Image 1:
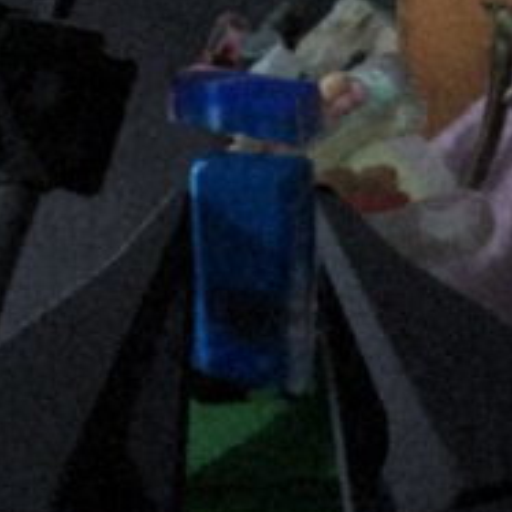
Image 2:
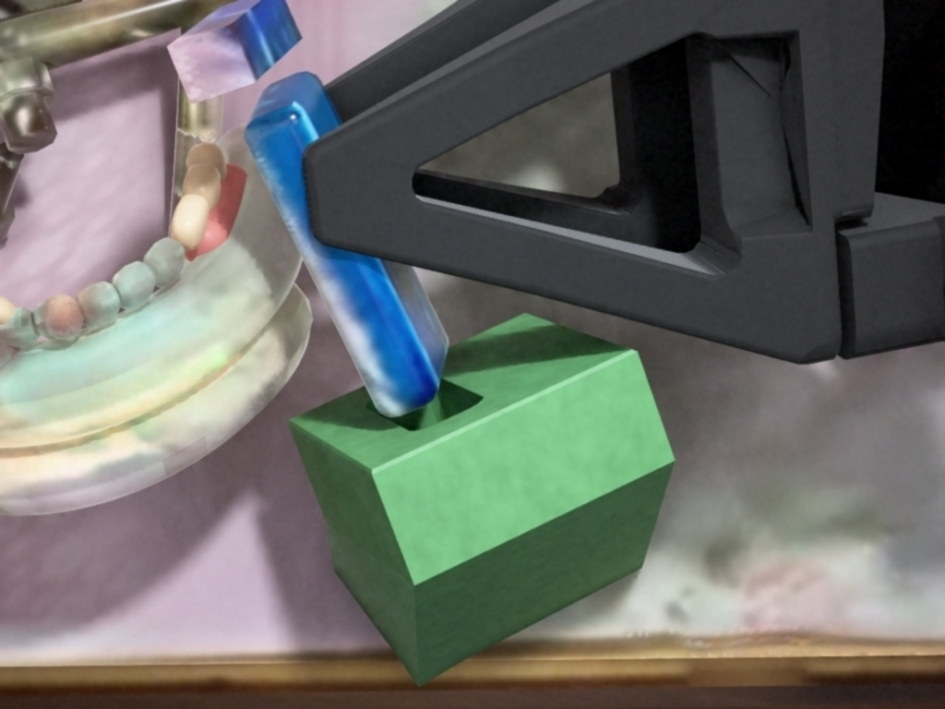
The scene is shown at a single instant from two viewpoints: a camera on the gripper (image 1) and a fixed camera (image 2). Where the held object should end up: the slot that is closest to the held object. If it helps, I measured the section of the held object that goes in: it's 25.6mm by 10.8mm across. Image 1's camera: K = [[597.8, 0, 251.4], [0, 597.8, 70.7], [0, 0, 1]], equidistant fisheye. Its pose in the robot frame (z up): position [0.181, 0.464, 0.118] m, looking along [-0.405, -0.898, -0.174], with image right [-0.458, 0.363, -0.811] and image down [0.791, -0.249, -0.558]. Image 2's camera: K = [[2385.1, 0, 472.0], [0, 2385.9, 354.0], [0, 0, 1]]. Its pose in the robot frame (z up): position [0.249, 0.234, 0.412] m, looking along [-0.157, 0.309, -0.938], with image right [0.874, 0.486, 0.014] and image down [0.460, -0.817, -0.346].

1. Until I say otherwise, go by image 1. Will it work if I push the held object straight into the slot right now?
No. Turn the held object 27° counterclockwise, as seen from its tail end. Then push it straight in.

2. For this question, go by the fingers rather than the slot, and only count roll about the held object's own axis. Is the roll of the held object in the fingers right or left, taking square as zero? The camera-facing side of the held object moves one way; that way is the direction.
Left

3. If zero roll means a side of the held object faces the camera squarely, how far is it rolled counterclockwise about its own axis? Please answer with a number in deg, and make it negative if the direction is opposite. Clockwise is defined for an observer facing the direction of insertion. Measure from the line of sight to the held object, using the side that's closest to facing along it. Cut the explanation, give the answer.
-17
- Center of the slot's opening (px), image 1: (252, 381)
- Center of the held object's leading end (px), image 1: (253, 374)
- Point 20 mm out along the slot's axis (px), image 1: (255, 314)
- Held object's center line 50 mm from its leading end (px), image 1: (260, 171)
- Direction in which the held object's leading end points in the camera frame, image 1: [-0.03, 0.97, 0.25]
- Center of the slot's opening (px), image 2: (422, 402)
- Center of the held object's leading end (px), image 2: (417, 389)
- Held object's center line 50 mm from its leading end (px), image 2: (298, 94)
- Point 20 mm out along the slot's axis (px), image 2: (378, 285)
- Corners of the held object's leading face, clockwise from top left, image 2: (399, 372), (452, 354), (438, 406), (382, 425)
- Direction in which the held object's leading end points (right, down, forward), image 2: [0.35, 0.89, 0.28]
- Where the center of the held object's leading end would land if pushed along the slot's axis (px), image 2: (422, 401)
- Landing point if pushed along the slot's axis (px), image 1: (253, 381)
